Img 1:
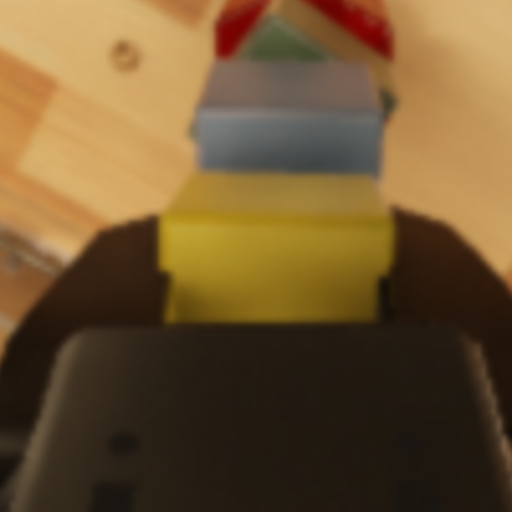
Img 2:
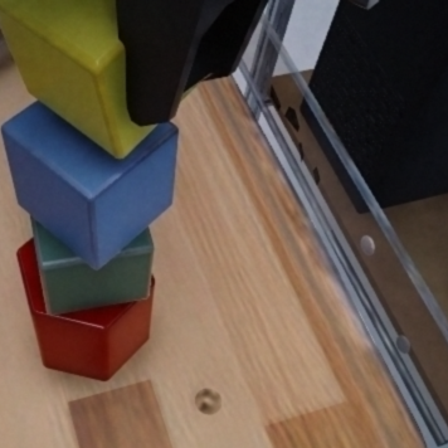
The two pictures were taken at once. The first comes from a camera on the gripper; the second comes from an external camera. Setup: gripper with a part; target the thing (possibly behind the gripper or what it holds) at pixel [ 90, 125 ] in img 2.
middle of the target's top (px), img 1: (287, 197)
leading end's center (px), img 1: (279, 266)
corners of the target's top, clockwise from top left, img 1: (192, 106), (385, 111), (377, 282), (198, 275)
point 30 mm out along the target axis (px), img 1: (271, 290)
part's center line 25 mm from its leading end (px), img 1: (272, 320)
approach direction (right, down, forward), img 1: [0.07, -0.44, 0.90]
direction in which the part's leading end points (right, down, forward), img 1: [0.03, -0.24, 0.97]
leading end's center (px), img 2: (118, 83)
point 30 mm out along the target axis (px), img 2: (89, 15)
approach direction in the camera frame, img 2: [-0.06, 0.52, 0.85]
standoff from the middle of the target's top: 8 mm
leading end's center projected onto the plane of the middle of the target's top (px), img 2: (117, 108)
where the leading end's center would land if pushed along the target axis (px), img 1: (283, 244)
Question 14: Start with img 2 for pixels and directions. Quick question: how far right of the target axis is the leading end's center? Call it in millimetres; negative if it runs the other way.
6
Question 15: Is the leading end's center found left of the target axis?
no
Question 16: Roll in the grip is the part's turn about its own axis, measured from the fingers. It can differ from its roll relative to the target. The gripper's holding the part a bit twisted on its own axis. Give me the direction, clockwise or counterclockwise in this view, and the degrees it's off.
Clockwise, 2°
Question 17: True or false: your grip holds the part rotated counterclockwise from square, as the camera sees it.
False
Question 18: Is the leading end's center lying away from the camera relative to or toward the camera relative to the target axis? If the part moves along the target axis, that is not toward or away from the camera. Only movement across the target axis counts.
away
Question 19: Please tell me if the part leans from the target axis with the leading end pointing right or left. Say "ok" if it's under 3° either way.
right
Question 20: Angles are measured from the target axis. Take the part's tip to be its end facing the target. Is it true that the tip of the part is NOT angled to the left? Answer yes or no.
yes
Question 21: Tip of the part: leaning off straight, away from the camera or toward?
Away
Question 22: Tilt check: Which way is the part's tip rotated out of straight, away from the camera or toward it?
The tip is rotated 7° away from the camera.
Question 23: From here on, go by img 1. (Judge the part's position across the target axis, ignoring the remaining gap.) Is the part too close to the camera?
No.
